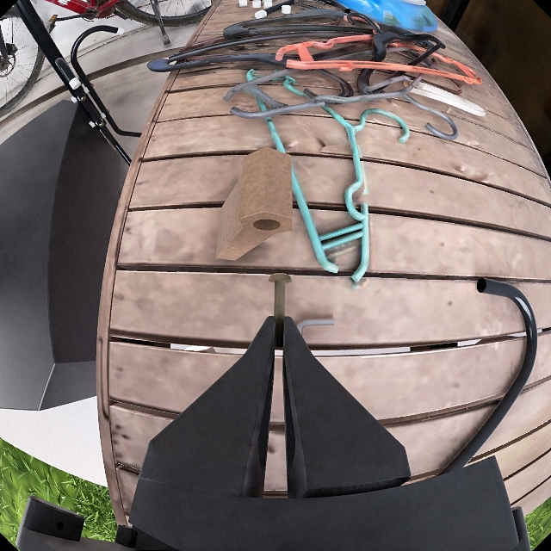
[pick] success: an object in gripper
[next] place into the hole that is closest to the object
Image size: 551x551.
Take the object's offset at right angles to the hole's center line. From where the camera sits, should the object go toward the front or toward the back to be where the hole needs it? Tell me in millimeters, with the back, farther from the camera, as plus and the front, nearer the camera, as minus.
-3.1 mm
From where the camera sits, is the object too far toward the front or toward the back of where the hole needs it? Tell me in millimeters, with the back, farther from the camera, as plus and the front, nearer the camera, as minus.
+3.1 mm
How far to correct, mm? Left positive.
6.2 mm
